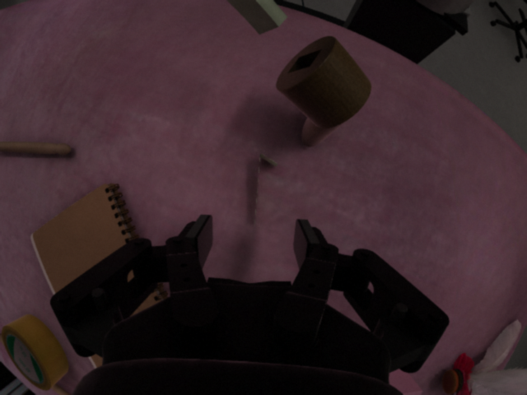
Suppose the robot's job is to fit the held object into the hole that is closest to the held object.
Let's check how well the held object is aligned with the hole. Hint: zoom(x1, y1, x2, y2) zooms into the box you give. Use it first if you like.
zoom(220, 0, 370, 150)
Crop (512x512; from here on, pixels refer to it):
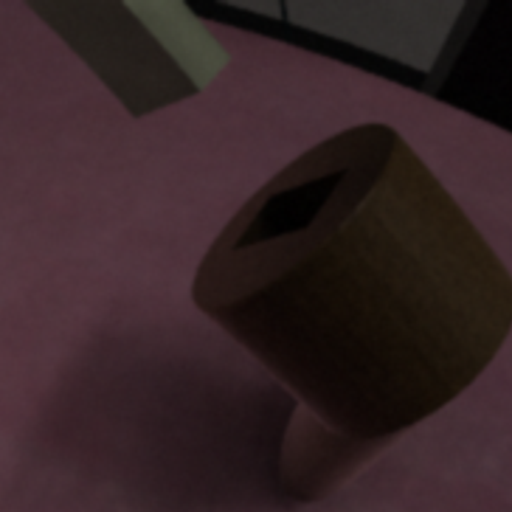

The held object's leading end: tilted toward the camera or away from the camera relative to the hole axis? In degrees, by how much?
Away, 7 degrees

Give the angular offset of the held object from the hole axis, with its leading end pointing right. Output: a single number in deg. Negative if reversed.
-5

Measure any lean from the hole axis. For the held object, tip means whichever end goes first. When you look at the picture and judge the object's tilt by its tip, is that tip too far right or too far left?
The tip is too far left.
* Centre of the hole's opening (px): [287, 210]
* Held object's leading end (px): [181, 88]
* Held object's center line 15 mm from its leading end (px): [121, 26]
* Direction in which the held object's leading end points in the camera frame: [0.65, 0.42, 0.63]
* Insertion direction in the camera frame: [0.73, 0.46, 0.51]

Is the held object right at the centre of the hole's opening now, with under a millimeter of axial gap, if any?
No
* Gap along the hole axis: 29.2 mm
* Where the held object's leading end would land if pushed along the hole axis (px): [300, 201]
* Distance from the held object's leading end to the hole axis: 3.1 mm
